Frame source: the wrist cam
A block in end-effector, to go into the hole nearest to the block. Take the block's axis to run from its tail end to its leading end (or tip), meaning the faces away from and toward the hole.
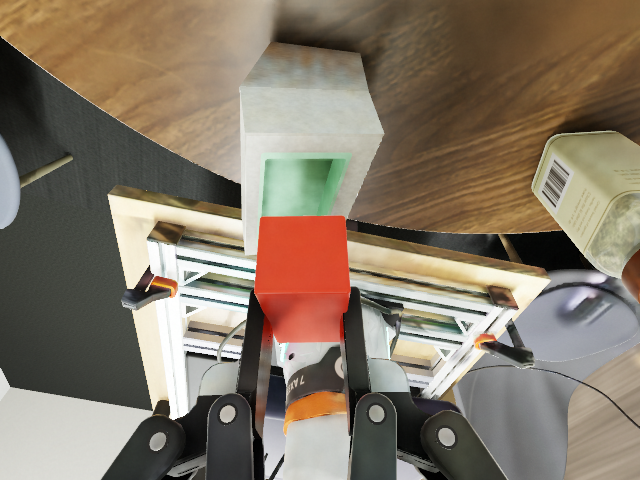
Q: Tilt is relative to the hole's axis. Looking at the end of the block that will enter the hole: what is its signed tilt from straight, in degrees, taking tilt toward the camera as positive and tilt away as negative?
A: -2°
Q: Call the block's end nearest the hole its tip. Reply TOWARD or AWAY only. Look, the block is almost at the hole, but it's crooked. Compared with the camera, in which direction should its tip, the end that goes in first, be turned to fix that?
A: TOWARD
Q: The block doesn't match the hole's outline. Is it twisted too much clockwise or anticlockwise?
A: anticlockwise
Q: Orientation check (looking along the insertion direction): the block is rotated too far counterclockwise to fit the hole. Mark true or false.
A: True
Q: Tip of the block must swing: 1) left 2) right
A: 1
